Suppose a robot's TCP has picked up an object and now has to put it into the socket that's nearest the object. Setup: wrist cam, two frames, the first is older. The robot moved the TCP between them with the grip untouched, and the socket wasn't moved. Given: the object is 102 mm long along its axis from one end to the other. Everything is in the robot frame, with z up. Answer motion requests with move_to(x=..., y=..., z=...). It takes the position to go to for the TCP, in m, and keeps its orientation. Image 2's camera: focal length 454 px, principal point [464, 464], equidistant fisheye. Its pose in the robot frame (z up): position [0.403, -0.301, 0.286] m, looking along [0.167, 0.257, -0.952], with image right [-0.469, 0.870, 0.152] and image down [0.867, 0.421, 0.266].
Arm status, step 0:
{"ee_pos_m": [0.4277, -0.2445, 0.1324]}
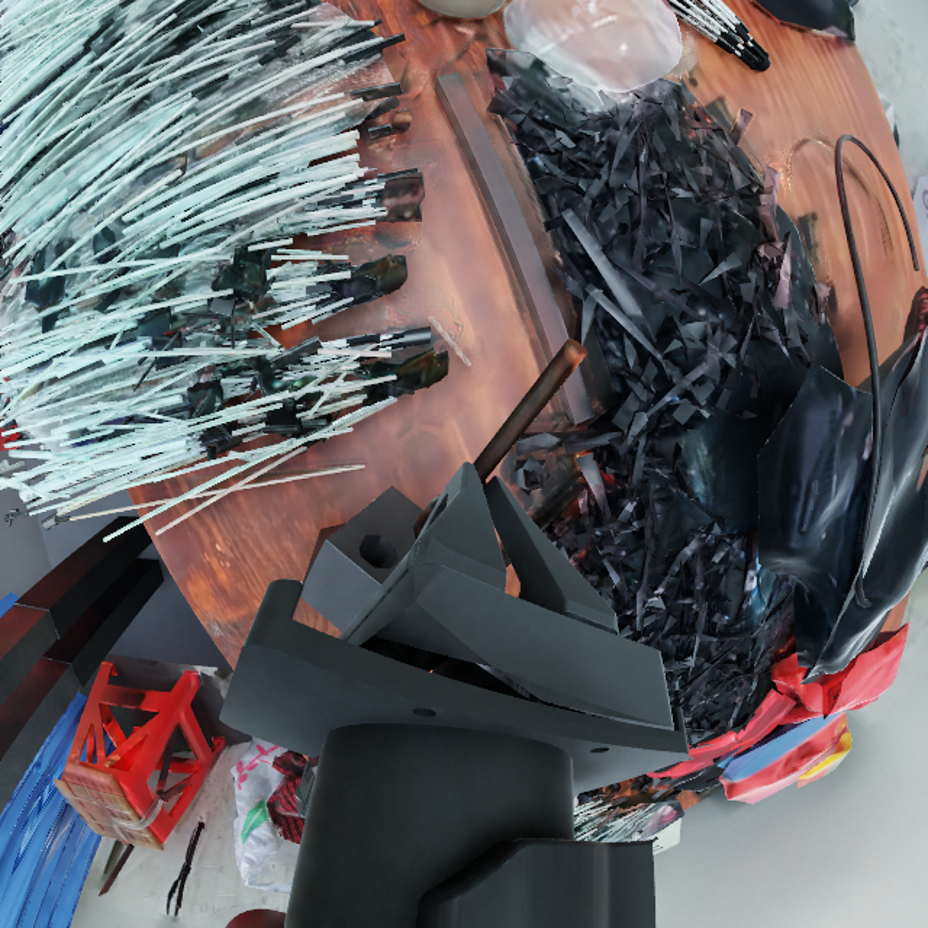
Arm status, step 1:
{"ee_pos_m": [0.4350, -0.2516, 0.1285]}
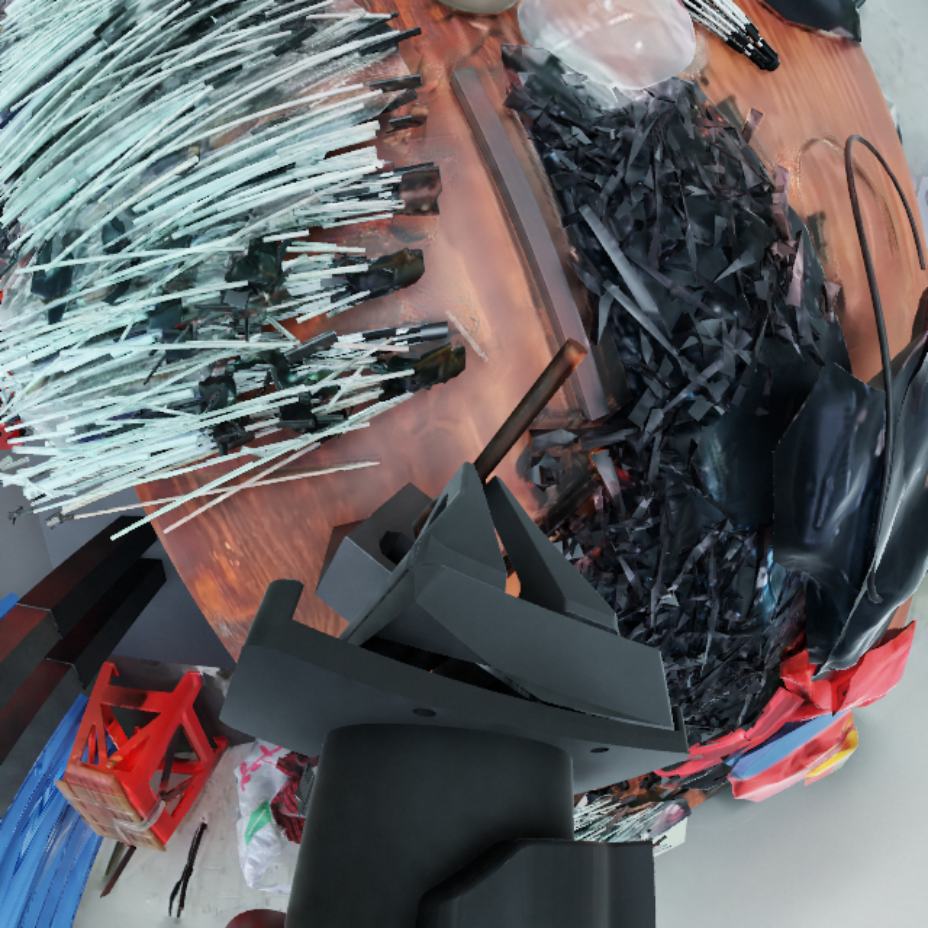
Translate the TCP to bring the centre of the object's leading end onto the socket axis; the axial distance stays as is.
move_to(x=0.4329, y=-0.2576, z=0.1230)
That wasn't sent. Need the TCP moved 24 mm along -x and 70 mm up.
move_to(x=0.4110, y=-0.2516, z=0.1985)
